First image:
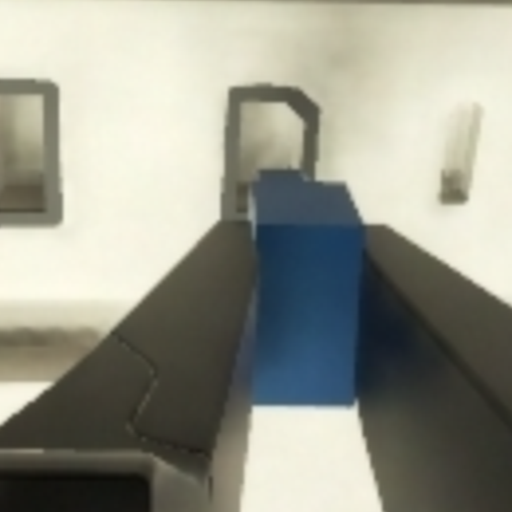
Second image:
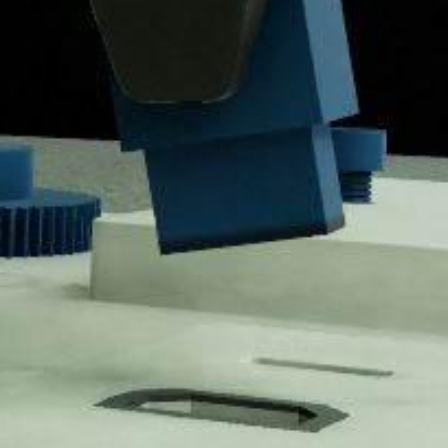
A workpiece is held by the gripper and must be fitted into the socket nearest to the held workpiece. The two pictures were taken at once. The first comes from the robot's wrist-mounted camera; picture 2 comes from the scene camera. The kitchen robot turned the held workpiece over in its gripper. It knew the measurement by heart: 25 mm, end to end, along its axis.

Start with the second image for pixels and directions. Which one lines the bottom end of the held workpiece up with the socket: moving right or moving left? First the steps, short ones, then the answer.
Leading end at (258, 238), socket at (227, 407)
Gap along the axis ≈ 16.7 mm
Pushed straight in, it lands at (251, 409)
Its miss has a component of 24.4 px right
Scale that way ≈ 10.2 px/mm
Offset = 24.4 / 10.2 = 2.4 mm
=> left

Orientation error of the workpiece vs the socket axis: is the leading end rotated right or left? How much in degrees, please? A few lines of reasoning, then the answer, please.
Leading end at (258, 238)
10 mm back along its center line: (241, 137)
If it were straight, that would be at (262, 136)
The difference has a component of 20.5 px left
At about 10.2 px/mm, that's 20.5 / 10.2 = 2.0 mm
Its rear end leans asin(2.0 / 10) = 12° that way, so its leading end points right
=> right, 12°
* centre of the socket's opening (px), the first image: (270, 157)
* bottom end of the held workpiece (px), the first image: (288, 231)
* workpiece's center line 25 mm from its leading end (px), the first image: (306, 316)
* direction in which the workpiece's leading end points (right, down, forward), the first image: [-0.02, -0.21, 0.98]
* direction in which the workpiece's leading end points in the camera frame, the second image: [0.16, 0.99, -0.01]
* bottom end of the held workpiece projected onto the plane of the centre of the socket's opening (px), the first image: (272, 171)
